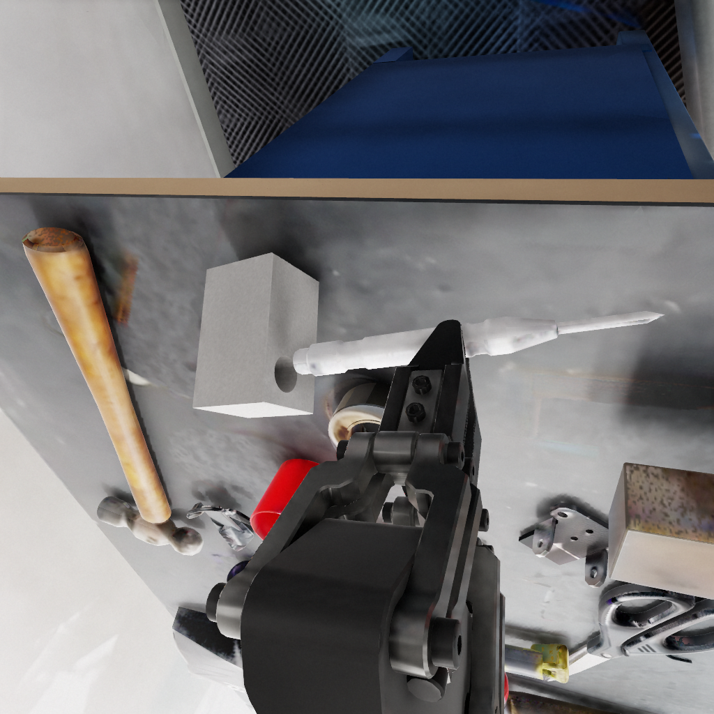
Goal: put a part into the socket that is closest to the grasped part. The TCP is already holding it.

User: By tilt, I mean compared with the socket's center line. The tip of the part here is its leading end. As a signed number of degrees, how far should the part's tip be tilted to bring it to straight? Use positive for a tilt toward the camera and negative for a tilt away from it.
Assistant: -9.9°

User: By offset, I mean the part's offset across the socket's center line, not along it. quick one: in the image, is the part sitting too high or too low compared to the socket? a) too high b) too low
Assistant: a

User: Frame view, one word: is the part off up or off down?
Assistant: up

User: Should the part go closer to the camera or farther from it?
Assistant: Farther

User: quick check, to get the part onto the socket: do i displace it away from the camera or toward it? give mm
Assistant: away from the camera, 2 mm
